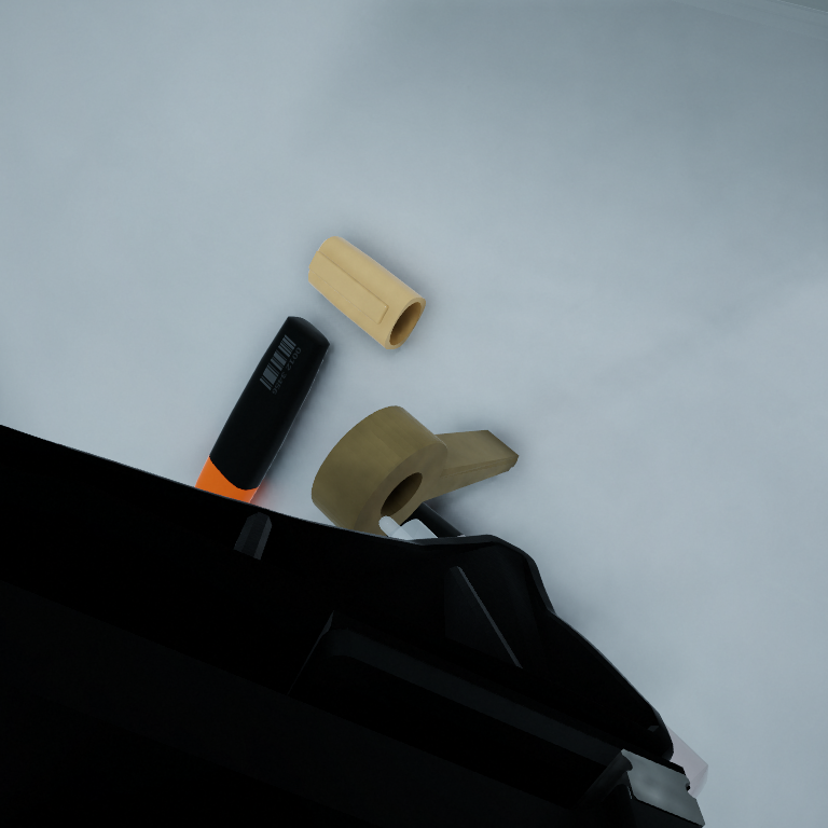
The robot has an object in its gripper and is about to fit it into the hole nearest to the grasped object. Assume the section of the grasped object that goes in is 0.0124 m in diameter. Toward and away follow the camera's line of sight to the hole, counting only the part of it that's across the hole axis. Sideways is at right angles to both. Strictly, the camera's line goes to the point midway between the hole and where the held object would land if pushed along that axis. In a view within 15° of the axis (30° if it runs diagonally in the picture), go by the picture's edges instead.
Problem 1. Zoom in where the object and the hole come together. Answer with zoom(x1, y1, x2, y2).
zoom(280, 440, 430, 590)
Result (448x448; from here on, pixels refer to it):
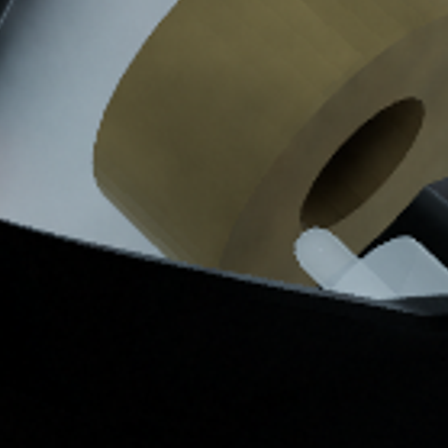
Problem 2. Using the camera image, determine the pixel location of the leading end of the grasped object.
x=302, y=235
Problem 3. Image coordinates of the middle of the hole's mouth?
x=363, y=165
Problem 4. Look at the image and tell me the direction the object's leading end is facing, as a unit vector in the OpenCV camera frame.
[-0.68, -0.58, 0.45]
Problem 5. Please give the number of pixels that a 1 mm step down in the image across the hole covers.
11.7
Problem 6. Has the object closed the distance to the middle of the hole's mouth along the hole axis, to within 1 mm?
Yes
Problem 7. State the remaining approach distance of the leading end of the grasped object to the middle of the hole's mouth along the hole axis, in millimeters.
0 mm
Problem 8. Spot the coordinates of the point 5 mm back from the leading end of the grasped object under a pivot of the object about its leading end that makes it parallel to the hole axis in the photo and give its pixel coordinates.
x=343, y=274
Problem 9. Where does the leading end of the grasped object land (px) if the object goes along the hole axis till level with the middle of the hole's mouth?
x=299, y=232
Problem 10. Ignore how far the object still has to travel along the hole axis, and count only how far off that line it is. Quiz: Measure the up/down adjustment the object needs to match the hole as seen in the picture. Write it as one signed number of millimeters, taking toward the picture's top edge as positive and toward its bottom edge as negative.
+8 mm
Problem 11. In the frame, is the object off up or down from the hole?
down
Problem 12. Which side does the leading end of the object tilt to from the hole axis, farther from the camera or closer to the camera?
Farther
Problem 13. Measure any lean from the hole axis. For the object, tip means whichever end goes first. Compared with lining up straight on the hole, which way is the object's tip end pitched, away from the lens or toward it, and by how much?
Away from the lens, 4°
